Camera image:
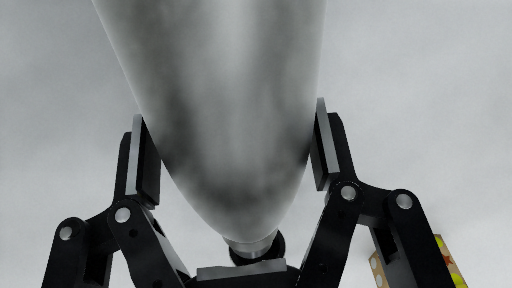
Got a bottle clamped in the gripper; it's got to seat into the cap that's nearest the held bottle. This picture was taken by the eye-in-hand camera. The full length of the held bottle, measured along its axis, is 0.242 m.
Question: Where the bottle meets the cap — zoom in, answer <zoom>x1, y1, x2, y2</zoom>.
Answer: <zoom>150, 108, 330, 288</zoom>
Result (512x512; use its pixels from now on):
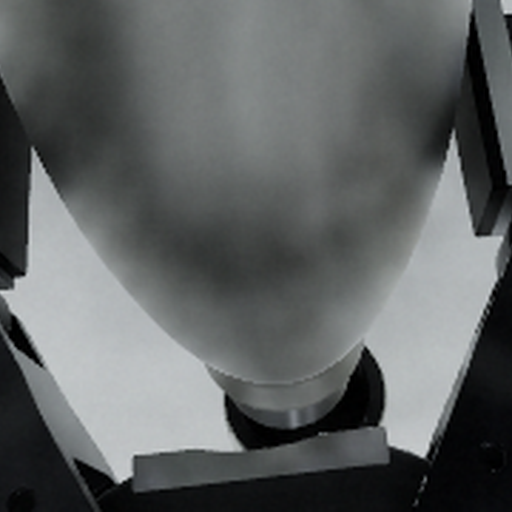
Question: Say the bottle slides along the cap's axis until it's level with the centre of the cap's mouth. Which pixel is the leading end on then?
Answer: (289, 383)
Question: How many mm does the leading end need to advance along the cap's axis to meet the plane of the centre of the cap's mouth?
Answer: 9 mm
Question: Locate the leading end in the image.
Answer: (287, 366)
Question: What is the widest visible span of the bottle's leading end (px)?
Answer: 126 px
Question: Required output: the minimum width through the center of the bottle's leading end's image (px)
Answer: 118 px
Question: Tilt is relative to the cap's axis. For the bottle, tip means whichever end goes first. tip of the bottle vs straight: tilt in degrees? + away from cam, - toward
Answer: +5°
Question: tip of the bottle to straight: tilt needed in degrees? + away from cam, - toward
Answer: -5°
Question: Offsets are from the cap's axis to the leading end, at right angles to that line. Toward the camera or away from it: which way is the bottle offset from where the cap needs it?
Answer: Away
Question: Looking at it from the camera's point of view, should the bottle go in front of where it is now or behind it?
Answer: front
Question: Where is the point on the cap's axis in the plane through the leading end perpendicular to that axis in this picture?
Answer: (302, 372)
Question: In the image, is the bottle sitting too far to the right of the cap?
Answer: No
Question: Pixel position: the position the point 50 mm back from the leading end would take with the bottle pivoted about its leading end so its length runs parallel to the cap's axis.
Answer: (272, 247)
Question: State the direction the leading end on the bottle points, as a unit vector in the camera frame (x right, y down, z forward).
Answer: [0.05, 0.65, 0.76]
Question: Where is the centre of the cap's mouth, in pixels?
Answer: (304, 389)
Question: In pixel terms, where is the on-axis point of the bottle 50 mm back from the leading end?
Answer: (271, 263)
